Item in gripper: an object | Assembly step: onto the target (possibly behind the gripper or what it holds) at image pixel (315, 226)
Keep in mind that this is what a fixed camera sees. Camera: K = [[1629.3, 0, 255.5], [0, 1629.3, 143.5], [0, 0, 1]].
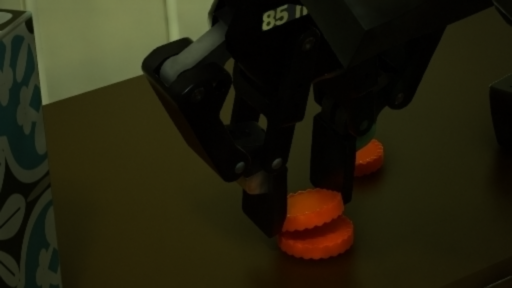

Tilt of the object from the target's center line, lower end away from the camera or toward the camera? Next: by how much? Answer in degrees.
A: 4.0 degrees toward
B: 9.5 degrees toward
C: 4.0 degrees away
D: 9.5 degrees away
B
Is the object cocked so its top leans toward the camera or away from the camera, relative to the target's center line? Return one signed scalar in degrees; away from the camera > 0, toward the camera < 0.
9.5
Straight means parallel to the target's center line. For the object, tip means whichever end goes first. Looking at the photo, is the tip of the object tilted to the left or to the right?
To the right.
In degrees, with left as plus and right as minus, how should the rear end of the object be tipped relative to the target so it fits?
-11.2°
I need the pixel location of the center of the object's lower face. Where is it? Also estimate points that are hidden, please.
[307, 217]
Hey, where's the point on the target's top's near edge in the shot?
[315, 245]
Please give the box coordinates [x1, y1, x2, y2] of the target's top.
[277, 208, 352, 245]
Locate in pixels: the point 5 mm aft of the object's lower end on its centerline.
[304, 205]
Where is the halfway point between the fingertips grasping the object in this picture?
[296, 208]
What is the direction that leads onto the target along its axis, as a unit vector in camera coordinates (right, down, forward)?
[0.04, 0.90, 0.44]
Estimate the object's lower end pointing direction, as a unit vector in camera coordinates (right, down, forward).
[0.24, 0.93, 0.27]
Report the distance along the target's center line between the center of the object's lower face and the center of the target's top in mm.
5 mm
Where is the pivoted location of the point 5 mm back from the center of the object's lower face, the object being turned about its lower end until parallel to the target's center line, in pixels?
[306, 206]
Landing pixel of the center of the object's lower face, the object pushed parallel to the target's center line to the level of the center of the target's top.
[307, 227]
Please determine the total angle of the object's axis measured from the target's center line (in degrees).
14.7
